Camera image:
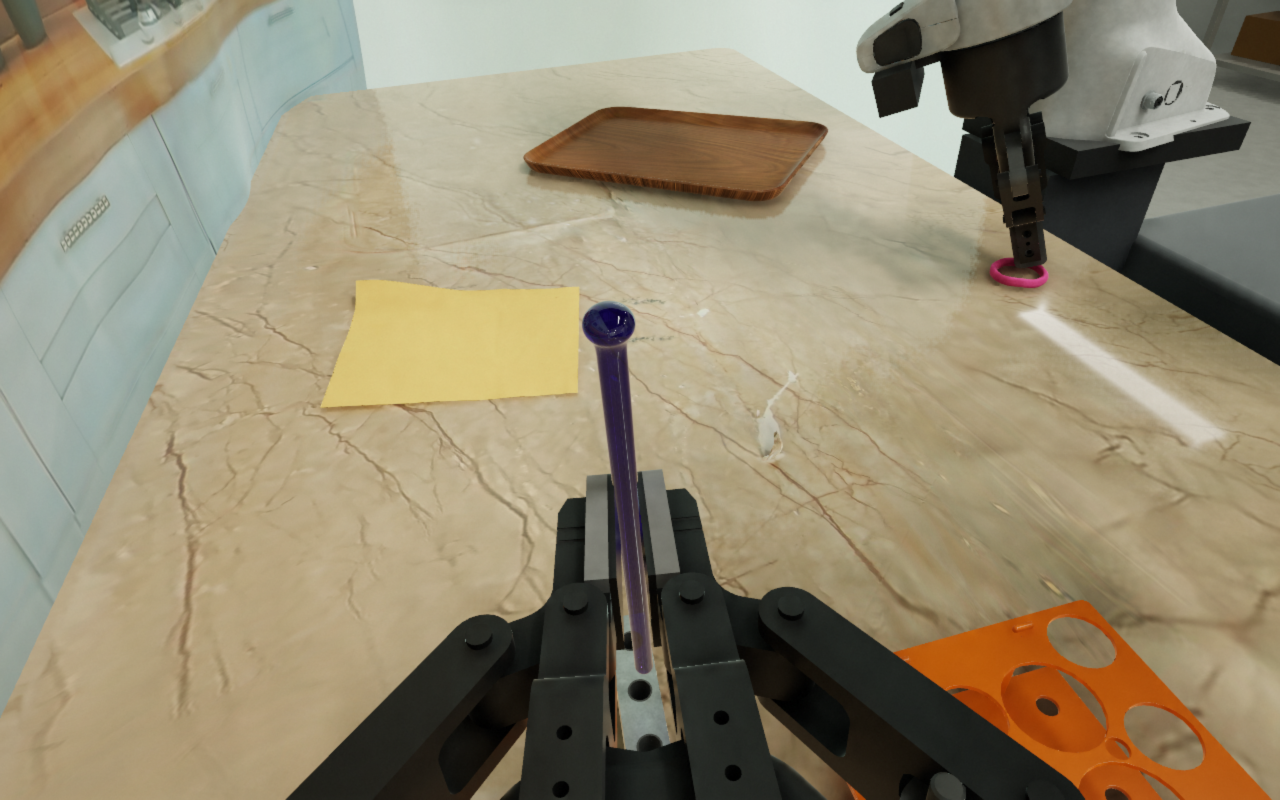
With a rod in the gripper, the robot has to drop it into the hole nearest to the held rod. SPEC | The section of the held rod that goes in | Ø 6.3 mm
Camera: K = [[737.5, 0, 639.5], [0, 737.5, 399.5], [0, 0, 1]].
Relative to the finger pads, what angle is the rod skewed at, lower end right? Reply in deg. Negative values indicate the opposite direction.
0
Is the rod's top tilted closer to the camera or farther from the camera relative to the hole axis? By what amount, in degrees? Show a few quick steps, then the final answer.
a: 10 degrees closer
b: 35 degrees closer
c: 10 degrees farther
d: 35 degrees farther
If it were straight, the rod would be seen about 33° from end-on
It's seen about 23° from end-on
Its top leans 33 - 23 = 10° closer to the camera, so its lower end points farther from the camera
So: a
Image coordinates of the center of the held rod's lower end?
(644, 668)
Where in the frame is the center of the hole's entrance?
(640, 690)
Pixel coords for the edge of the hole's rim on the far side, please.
(639, 680)
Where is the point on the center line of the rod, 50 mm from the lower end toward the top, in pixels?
(637, 598)
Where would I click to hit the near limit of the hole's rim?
(640, 700)
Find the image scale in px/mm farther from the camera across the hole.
2.6
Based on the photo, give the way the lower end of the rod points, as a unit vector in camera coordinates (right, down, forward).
[0.05, 0.68, 0.73]
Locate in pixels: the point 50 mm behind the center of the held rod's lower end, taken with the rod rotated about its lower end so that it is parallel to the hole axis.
(636, 573)
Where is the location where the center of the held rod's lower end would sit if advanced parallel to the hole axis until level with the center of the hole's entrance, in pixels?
(646, 689)
